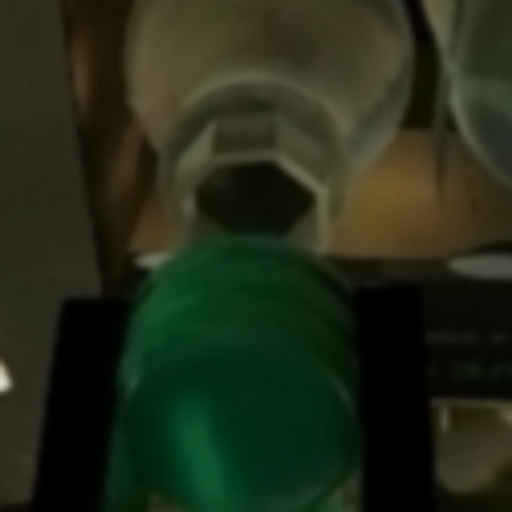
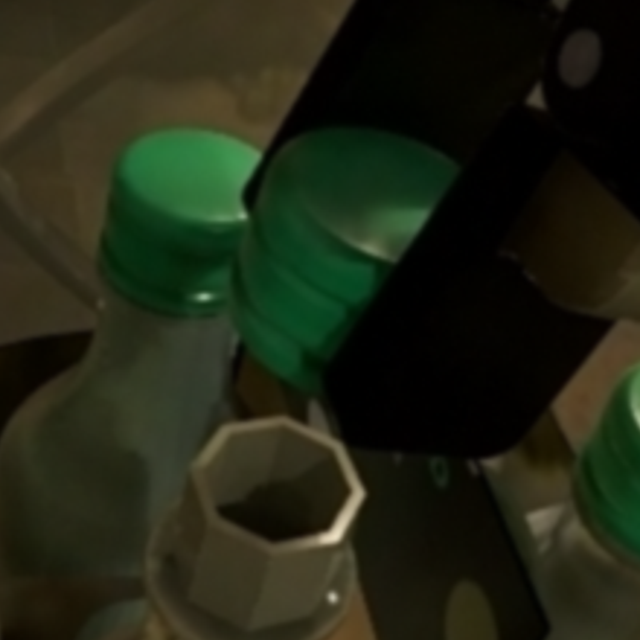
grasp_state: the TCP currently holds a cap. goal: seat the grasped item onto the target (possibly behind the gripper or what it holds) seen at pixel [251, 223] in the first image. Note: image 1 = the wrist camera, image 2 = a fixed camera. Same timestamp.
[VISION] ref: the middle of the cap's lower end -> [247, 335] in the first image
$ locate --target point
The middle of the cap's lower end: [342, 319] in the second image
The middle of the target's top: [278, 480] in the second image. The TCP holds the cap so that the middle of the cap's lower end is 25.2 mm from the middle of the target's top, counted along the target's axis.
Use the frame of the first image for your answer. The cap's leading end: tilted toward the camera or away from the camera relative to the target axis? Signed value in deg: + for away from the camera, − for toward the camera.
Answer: -4.0

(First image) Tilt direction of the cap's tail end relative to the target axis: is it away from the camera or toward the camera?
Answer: Away

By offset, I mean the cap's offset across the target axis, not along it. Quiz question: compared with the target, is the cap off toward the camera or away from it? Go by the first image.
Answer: Away from it

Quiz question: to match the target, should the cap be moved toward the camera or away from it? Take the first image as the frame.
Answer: Toward it
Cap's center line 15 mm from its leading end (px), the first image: [242, 420]
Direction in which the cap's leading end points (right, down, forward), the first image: [0.07, -0.61, 0.79]
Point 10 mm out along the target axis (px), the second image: [297, 421]
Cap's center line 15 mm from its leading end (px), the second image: [387, 209]
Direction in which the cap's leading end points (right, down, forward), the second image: [-0.36, 0.80, 0.48]
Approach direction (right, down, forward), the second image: [-0.30, 0.80, 0.51]
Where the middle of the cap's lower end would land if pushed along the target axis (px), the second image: [291, 476]
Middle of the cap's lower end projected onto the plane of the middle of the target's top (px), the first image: [255, 236]

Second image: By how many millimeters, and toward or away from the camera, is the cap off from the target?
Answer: 1.1 mm away from the camera.

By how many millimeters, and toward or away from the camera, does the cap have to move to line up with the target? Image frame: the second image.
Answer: 1.1 mm toward the camera.

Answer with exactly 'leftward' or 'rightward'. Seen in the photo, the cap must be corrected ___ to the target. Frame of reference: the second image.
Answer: leftward

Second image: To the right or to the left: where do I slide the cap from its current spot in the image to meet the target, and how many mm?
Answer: To the left, 1.3 mm
